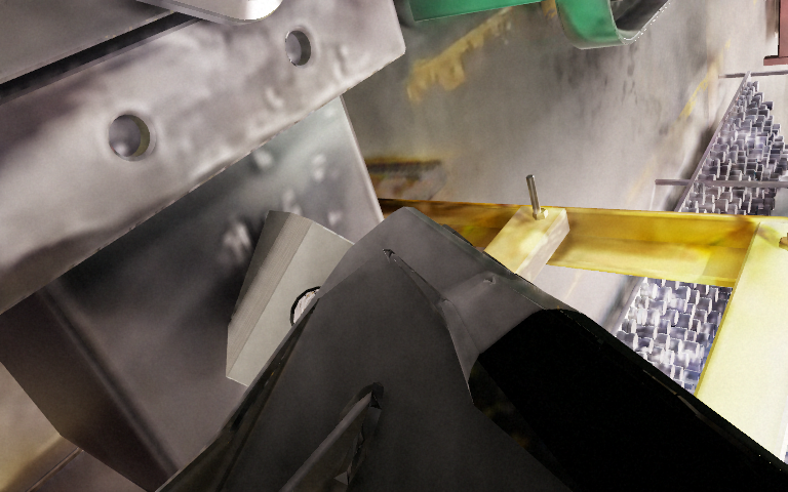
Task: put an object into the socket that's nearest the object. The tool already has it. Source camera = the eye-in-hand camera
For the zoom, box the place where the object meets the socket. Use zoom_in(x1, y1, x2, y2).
zoom_in(270, 270, 390, 390)
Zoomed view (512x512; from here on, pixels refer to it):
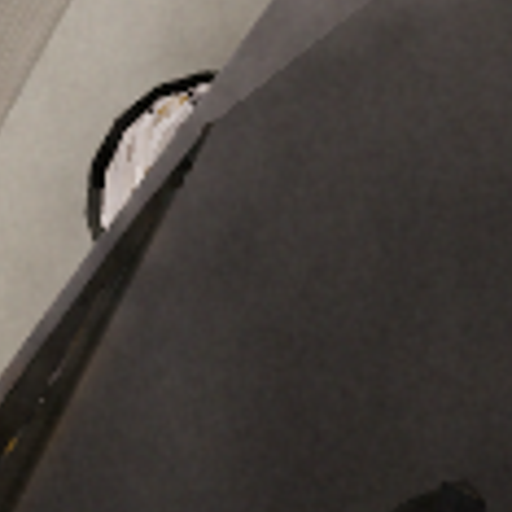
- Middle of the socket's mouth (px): (214, 198)
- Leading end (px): (212, 202)
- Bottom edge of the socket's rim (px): (216, 324)
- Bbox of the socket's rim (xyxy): [86, 72, 339, 322]
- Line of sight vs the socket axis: 14 degrees
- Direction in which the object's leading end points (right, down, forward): [-0.40, 0.10, 0.91]

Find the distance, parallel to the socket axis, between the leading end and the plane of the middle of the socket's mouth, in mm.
Can't tell exactly when looking along the axis: about 0 to 12 mm. A side view would help.
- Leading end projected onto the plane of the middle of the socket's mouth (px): (204, 191)
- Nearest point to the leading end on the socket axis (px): (222, 209)

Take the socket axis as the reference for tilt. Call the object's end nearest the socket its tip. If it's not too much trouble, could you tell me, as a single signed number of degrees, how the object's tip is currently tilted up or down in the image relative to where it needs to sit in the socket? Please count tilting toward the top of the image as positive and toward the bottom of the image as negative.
-11°

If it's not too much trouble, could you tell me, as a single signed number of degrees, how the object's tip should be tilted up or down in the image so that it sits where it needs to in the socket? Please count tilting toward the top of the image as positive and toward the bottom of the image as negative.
+11°

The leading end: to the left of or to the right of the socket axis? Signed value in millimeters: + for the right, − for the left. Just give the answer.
-0.4
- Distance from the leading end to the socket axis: 0.5 mm
